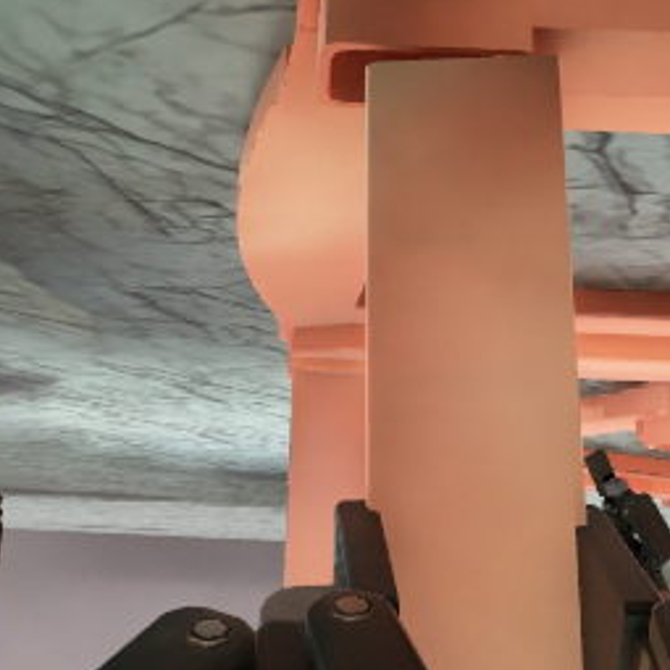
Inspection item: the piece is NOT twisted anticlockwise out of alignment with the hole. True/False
False

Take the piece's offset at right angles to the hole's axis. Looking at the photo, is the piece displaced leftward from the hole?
No

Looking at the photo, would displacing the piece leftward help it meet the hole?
Yes

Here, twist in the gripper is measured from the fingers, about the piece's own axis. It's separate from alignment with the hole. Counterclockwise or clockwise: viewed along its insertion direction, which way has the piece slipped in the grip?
It has slipped counterclockwise in the grip.

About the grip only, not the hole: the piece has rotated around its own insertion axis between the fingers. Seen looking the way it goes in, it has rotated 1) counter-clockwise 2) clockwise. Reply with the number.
1
